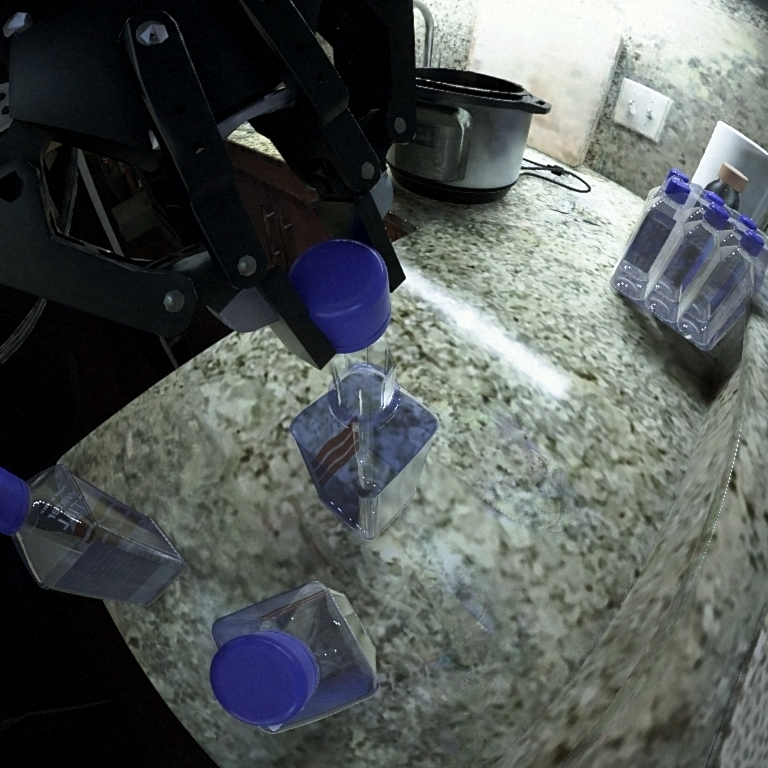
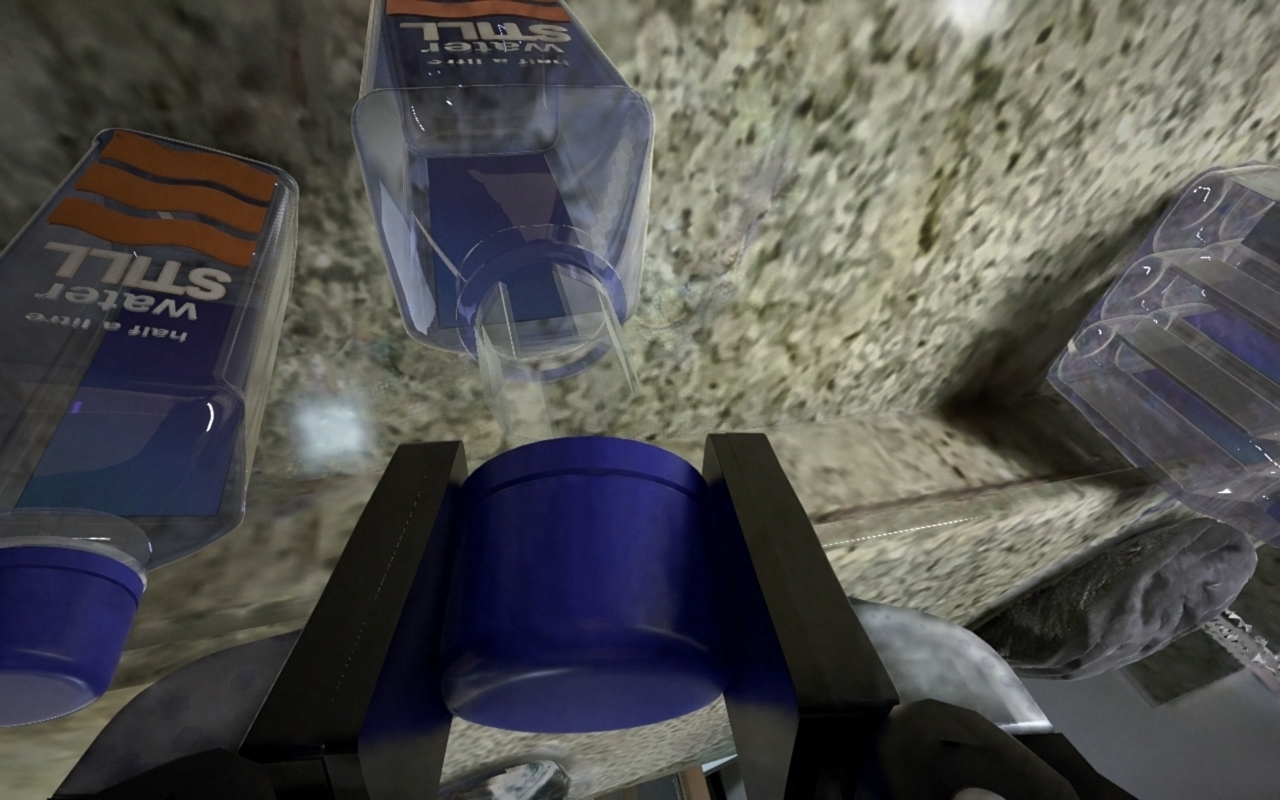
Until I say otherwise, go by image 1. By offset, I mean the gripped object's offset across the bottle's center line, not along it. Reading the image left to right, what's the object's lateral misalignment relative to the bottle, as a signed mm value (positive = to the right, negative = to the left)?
-5.8 mm
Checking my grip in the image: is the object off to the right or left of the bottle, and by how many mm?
Left, 5.8 mm
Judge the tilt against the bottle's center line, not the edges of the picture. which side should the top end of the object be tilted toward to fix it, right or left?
right
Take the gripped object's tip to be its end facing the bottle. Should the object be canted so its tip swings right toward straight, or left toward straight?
Left
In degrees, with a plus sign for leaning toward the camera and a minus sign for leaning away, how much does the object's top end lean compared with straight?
+11°
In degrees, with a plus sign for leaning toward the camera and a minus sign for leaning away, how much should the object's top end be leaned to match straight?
-11°
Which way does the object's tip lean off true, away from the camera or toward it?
Away
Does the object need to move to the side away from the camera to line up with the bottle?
No
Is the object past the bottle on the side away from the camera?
Yes
